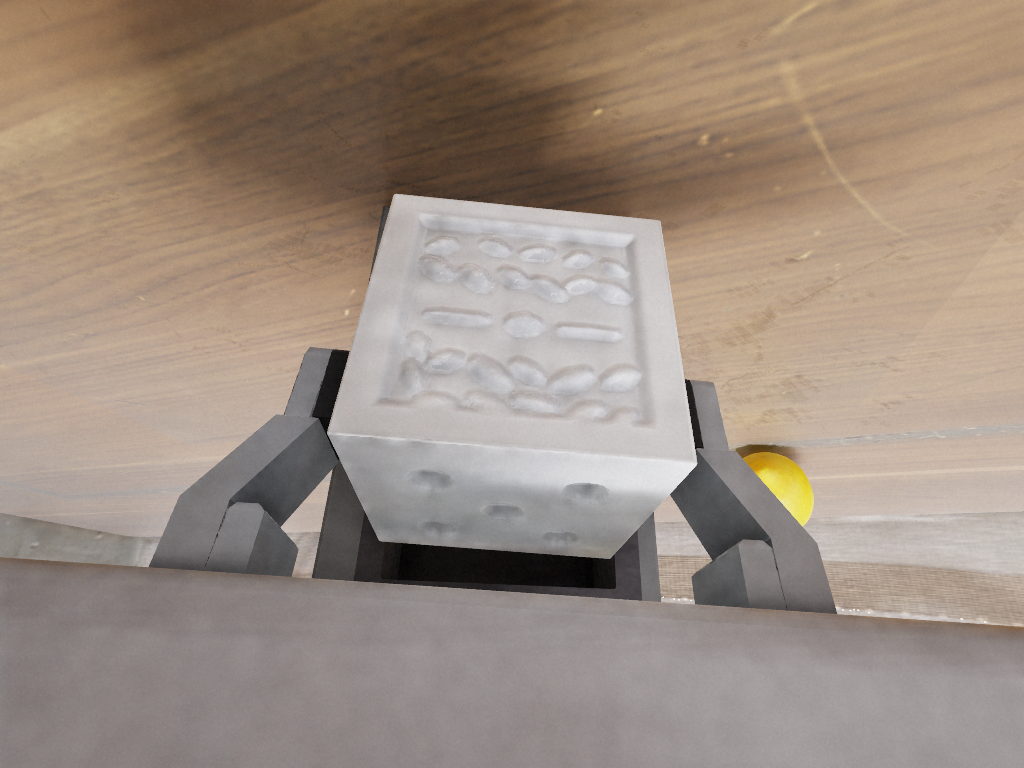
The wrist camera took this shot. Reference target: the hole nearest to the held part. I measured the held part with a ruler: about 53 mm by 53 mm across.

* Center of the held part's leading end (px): (503, 445)
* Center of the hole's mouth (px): (504, 469)
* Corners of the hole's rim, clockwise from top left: (409, 368), (605, 379), (616, 589), (380, 579)
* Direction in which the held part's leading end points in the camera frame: [-0.08, 0.54, 0.84]
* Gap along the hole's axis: 11.8 mm
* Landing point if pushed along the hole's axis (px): (501, 459)
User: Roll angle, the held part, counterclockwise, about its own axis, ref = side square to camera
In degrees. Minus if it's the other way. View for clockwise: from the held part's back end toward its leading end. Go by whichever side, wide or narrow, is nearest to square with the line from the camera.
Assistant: 4
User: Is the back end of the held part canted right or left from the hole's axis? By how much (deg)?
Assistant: 0°
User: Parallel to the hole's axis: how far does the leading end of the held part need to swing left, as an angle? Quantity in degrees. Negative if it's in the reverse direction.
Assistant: 0
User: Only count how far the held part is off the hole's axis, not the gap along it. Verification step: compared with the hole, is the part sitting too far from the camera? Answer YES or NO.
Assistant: YES
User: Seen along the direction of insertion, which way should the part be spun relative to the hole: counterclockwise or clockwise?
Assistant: It should be spun counterclockwise.
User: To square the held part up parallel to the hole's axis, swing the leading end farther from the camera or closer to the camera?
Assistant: Farther
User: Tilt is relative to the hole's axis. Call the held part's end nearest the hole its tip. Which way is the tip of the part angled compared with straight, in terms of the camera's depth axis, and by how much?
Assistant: Toward the camera, 7°
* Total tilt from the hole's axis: 7°
